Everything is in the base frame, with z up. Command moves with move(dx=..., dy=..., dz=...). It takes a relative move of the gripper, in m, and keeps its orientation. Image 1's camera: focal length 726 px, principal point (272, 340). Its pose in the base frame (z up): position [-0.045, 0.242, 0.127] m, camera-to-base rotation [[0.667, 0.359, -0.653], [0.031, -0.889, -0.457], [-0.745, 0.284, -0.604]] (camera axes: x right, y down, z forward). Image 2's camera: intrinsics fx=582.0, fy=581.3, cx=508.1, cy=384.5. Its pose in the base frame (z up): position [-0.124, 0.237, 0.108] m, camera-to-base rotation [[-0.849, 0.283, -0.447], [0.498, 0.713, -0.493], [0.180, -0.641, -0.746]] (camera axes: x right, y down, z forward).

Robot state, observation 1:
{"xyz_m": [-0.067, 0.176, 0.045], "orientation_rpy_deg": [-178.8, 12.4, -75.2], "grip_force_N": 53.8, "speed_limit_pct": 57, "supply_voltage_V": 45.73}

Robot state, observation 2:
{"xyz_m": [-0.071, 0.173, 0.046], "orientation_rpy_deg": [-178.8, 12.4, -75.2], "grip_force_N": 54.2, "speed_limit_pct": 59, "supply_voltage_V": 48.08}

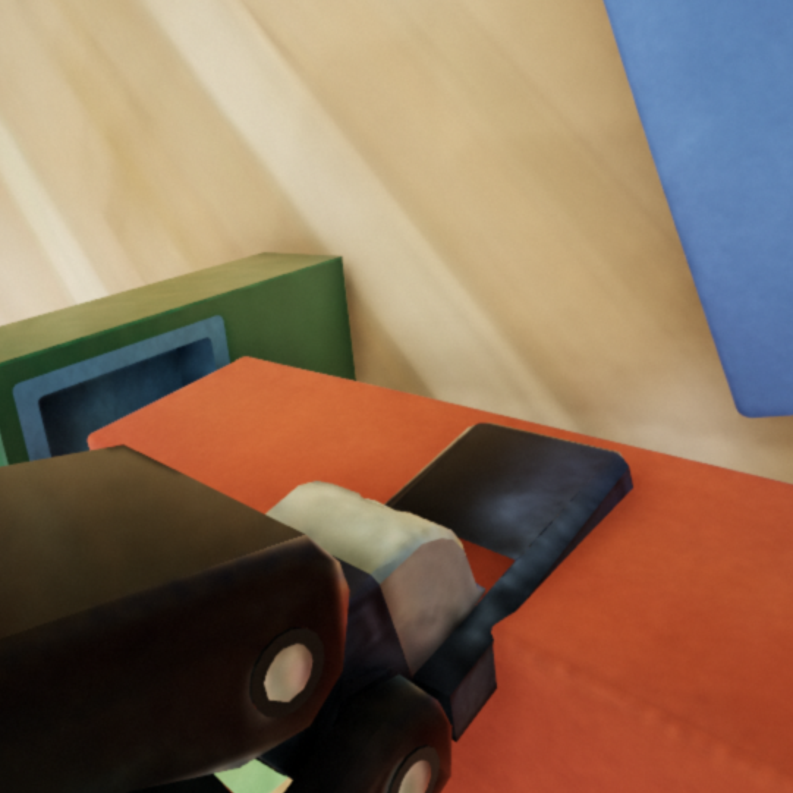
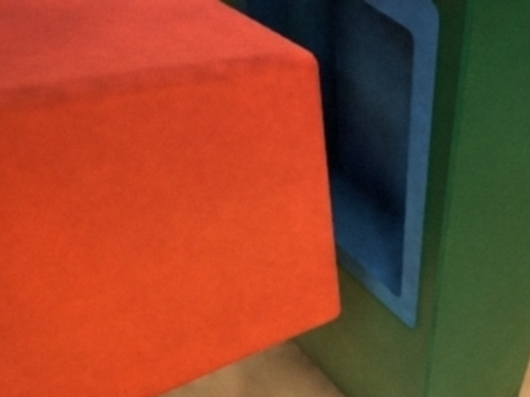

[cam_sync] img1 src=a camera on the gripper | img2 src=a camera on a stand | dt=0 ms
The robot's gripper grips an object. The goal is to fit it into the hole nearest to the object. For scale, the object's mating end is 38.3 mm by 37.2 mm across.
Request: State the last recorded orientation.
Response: [-178.8, 12.4, -75.2]
